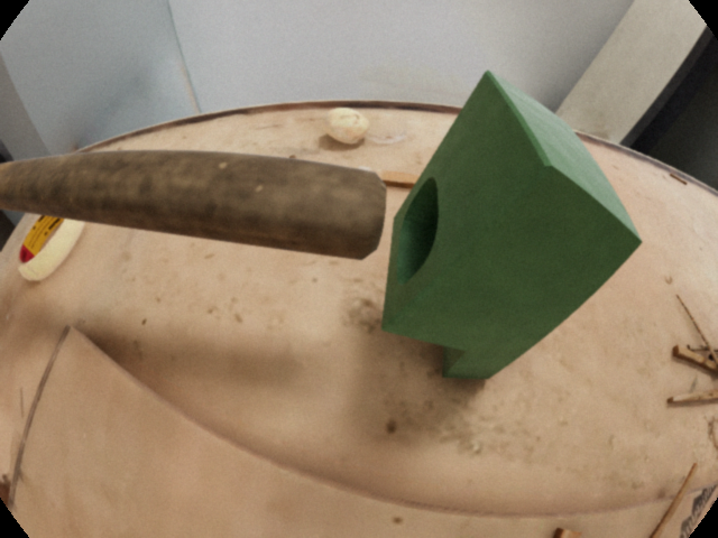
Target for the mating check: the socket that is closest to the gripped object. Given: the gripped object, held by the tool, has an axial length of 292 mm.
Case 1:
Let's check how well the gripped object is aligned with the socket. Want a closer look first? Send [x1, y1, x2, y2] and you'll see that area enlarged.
[160, 0, 560, 400]
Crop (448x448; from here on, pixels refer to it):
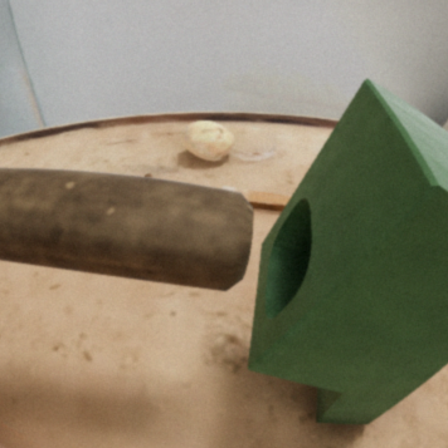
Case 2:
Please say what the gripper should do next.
Swing the gripped object's rear end 10° up in the image and 4° toward the camera, pivoting on its leading end. Then slide it straight in.
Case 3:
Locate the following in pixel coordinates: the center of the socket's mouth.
(286, 256)
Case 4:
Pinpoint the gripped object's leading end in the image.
(247, 242)
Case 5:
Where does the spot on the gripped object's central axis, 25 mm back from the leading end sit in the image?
(142, 226)
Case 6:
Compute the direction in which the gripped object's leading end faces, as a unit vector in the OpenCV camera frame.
[0.99, 0.15, 0.07]
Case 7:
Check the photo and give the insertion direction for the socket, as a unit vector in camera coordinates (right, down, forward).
[0.94, 0.30, 0.18]
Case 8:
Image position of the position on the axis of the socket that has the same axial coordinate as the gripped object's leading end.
(247, 242)
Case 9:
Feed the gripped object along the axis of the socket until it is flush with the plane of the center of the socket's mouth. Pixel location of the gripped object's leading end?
(286, 256)
